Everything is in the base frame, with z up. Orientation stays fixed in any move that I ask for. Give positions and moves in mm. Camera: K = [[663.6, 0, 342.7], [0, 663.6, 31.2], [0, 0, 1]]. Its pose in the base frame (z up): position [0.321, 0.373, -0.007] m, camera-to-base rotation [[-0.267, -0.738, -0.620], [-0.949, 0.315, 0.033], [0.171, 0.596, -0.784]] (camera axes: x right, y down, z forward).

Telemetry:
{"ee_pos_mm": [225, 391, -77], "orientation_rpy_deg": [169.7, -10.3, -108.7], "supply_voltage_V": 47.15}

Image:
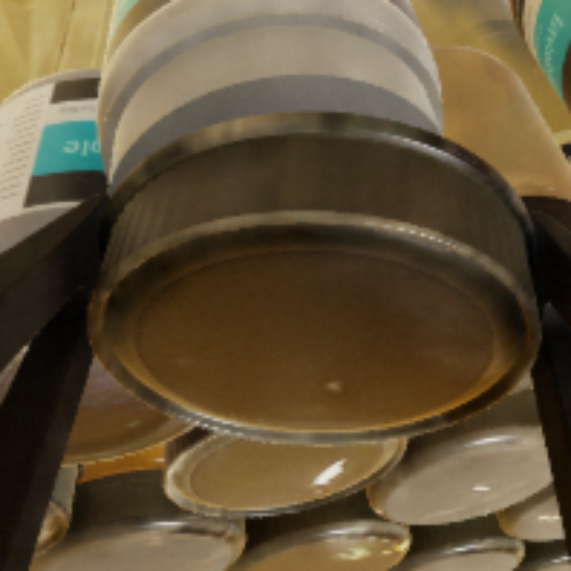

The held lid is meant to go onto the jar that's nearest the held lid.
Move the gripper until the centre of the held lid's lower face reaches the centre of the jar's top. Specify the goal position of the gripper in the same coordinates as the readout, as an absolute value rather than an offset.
[228, 395, -89]
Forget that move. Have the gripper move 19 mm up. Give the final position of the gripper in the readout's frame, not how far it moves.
[225, 391, -58]
